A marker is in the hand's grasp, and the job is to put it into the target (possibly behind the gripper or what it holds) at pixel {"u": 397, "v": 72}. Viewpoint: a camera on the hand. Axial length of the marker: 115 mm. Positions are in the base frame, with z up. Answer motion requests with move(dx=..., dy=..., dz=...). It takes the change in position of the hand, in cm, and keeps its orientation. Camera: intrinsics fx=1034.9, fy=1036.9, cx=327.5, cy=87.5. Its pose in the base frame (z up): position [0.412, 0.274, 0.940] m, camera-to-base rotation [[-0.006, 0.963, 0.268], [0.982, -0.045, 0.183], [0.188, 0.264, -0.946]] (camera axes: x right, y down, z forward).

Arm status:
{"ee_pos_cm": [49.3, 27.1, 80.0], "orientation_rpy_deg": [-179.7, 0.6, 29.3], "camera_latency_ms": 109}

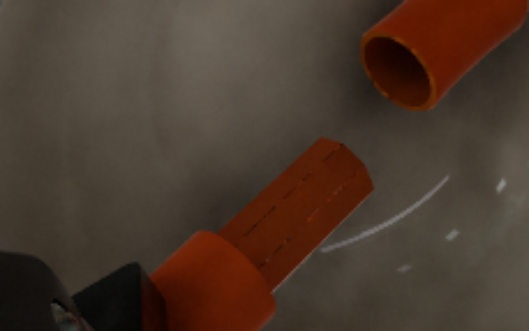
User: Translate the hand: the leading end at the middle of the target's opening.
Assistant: move(dx=-1.5, dy=1.1, dz=-0.7)
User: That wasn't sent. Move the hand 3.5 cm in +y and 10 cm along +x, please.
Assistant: move(dx=10.0, dy=3.5, dz=0.0)
